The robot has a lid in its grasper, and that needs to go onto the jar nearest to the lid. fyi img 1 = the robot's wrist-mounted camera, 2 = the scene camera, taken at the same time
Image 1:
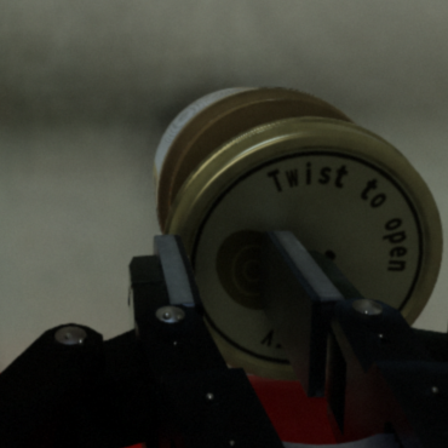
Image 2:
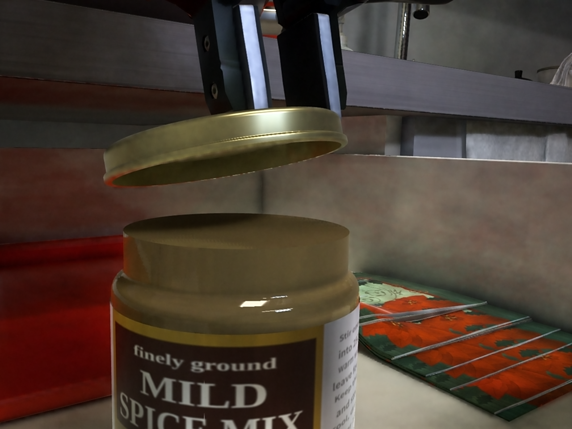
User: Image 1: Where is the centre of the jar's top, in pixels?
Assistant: (282, 211)

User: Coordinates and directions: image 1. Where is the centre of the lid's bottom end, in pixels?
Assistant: (296, 247)

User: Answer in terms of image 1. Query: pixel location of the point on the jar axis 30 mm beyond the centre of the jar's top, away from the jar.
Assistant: (308, 233)

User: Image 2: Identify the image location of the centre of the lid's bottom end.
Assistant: (229, 166)

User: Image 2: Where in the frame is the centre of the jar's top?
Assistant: (238, 227)

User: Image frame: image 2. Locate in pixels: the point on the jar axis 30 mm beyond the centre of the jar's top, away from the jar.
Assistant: (239, 125)

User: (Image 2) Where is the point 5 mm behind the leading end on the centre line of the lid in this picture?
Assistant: (226, 149)

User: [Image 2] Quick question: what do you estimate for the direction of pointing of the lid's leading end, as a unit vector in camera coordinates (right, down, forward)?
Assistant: [0.17, 0.98, 0.00]

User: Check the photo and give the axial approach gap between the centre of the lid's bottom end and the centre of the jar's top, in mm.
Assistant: 18

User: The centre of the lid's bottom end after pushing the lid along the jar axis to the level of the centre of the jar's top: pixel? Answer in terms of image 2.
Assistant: (228, 224)

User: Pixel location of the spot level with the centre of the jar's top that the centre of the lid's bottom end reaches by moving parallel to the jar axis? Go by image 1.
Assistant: (281, 232)

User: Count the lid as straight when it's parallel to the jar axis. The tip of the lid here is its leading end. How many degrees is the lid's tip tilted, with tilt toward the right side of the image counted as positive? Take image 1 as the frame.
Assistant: -5°

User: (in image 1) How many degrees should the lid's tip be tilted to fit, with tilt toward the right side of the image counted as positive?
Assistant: 5°

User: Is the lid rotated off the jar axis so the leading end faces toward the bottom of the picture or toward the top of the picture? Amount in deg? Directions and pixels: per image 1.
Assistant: 12° up

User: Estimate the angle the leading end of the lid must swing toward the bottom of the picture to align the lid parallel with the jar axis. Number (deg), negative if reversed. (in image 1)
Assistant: 12

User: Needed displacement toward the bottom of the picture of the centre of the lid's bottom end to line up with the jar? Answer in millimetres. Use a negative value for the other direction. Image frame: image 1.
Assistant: -6

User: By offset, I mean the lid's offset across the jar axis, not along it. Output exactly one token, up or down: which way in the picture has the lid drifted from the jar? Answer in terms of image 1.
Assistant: down

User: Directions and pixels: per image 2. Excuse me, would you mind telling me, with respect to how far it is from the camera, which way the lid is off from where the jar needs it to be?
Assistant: Too far from the camera

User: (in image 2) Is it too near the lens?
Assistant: No
